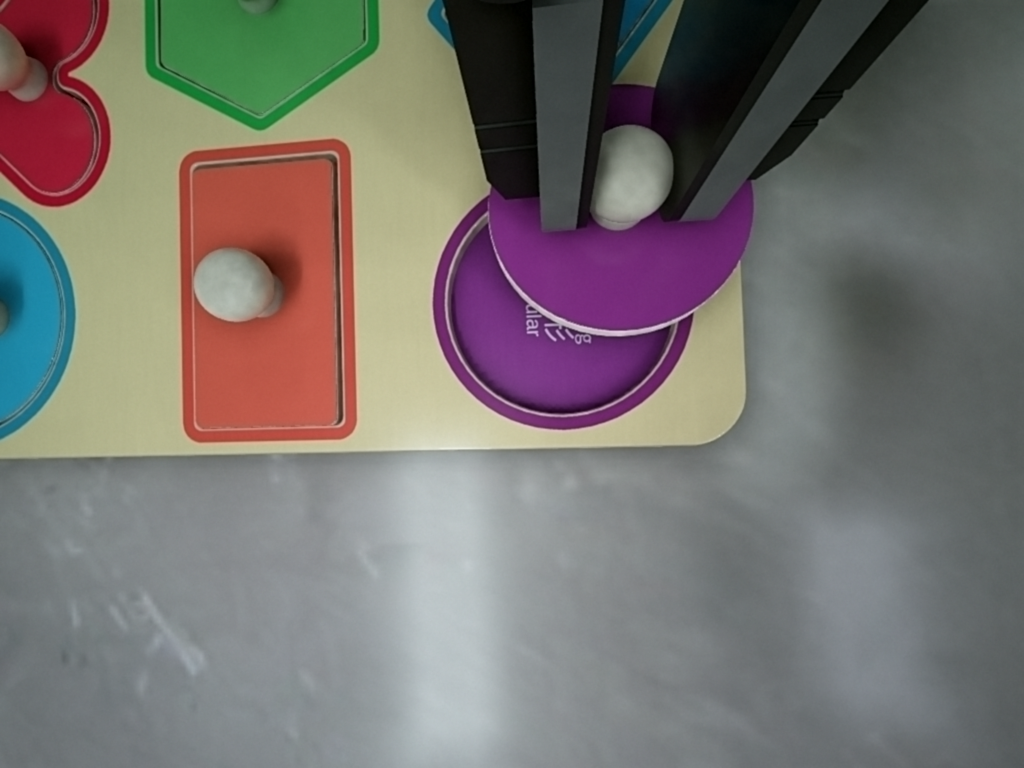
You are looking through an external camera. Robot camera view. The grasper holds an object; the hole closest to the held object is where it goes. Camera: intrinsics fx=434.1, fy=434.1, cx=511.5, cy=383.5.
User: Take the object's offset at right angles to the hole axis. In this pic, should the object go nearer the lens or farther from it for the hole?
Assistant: Nearer
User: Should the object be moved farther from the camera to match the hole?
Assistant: No
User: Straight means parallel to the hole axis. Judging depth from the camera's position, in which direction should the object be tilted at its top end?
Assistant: Toward the camera's position
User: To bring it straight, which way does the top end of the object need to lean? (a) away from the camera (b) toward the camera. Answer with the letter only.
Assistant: b
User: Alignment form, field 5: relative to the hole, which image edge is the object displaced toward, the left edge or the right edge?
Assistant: Right edge
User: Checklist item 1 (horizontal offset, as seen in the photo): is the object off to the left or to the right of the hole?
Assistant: Right
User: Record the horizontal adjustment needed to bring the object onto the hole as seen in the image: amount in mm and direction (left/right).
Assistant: 5.7 mm left
